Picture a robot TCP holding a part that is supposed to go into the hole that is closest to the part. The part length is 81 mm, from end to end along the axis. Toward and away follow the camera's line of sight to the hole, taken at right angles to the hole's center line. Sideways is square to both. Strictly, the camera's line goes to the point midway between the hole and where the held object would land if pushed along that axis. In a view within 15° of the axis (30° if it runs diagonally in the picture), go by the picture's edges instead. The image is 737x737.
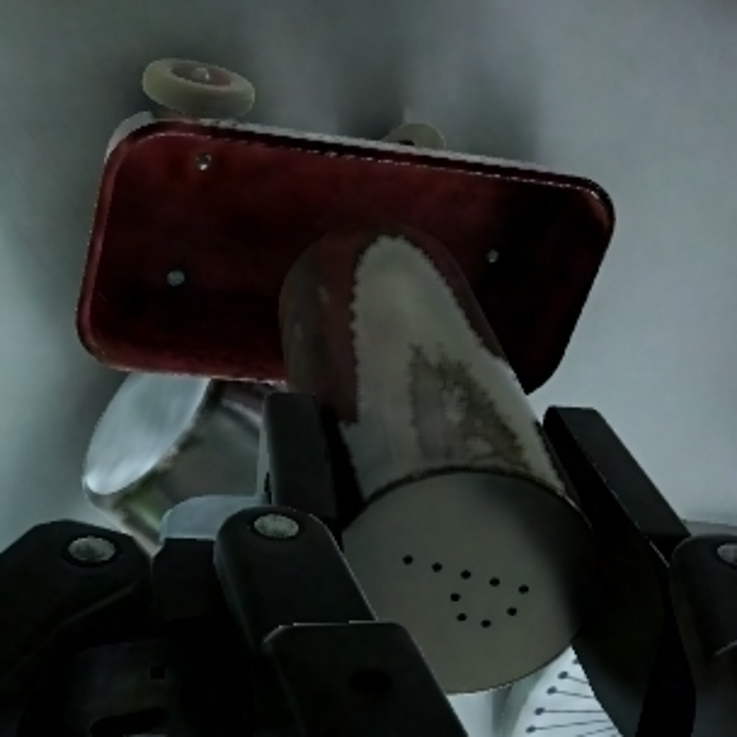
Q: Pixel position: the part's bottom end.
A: [371, 308]

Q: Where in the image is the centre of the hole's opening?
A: [351, 277]

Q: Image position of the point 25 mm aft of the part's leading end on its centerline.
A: [391, 372]

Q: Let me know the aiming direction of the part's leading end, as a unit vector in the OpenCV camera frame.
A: [0.05, -0.44, 0.90]

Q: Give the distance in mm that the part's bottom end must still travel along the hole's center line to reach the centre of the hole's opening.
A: 12.3 mm

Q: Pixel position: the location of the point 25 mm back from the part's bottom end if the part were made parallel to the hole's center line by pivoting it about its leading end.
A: [423, 381]

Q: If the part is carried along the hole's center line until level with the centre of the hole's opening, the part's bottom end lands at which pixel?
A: [349, 277]

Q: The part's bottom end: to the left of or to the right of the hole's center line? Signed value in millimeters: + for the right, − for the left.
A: -0.3

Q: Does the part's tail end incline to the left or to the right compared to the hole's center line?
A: left

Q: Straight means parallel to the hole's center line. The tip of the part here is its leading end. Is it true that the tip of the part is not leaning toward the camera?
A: Yes
